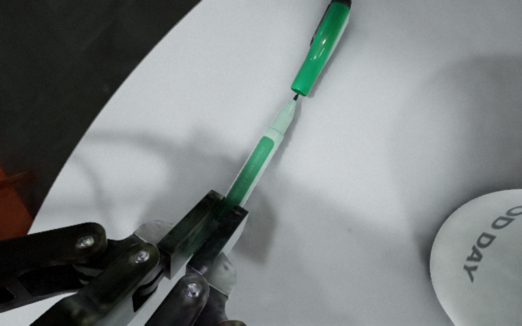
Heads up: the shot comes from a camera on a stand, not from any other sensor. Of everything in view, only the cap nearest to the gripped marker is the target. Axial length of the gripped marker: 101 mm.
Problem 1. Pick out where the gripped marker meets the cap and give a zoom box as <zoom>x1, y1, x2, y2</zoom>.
<zoom>240, 50, 340, 150</zoom>
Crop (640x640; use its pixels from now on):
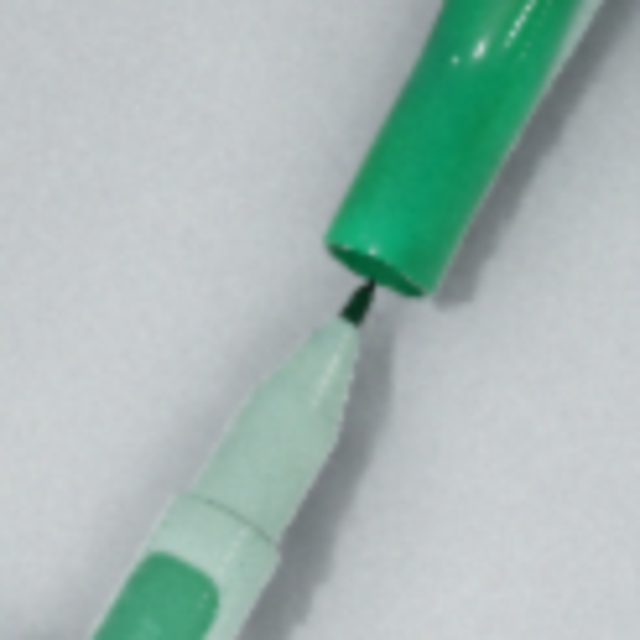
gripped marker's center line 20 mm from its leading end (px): [255, 478]
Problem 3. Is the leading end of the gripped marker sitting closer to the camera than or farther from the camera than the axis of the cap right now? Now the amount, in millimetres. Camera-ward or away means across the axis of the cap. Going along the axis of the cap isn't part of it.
Hard to tell from this view: somewhere between 8.0 mm closer and 2.0 mm farther. A closer look or another angle would help.
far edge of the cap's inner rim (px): [371, 280]
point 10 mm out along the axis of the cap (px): [319, 381]
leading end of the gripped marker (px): [375, 277]
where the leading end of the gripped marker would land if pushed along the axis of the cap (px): [376, 274]
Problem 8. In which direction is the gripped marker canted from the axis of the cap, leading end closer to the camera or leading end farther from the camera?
farther
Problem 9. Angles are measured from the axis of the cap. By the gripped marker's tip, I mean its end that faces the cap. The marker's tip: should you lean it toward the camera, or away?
toward
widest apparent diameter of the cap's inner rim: 107 px
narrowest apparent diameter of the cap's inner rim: 20 px
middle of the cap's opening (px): [375, 271]
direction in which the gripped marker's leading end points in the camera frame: [0.51, -0.85, 0.12]
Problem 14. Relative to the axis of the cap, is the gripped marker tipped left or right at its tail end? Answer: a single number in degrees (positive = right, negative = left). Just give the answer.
-4
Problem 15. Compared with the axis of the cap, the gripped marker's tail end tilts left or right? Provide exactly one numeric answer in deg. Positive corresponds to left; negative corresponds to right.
+4
